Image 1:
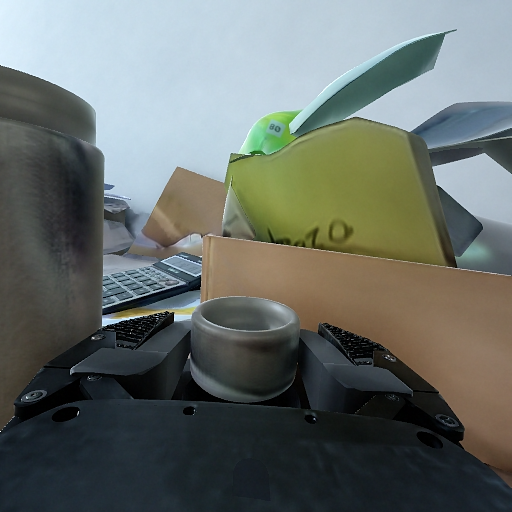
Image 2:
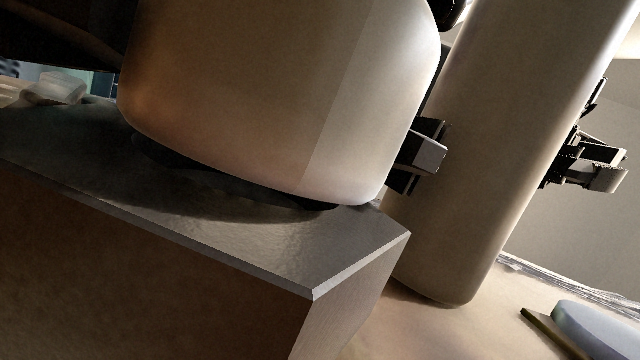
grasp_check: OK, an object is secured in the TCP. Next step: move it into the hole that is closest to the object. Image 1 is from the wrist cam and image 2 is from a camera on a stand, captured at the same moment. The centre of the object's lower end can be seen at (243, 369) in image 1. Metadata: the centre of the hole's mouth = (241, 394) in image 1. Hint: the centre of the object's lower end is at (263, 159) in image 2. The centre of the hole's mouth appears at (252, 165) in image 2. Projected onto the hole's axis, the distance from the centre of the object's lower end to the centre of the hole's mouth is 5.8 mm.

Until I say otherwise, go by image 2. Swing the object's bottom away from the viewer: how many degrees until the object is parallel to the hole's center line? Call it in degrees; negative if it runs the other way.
1

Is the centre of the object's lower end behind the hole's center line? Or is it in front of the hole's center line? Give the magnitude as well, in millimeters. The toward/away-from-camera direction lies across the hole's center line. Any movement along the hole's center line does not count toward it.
In front, 14.6 mm

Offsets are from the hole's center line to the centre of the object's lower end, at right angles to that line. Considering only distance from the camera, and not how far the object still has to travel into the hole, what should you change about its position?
Move it farther from the camera

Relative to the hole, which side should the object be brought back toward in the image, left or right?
Left
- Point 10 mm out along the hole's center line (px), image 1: (243, 377)
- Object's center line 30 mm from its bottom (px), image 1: (246, 321)
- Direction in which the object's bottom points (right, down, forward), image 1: [-0.07, 0.99, 0.13]
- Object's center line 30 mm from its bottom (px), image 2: (303, 48)
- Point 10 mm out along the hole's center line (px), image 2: (261, 137)
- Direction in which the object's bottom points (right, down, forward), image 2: [-0.37, 0.92, 0.15]
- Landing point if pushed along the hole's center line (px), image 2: (256, 179)
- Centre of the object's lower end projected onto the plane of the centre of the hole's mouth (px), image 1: (242, 378)

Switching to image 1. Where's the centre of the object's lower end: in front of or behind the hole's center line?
Behind
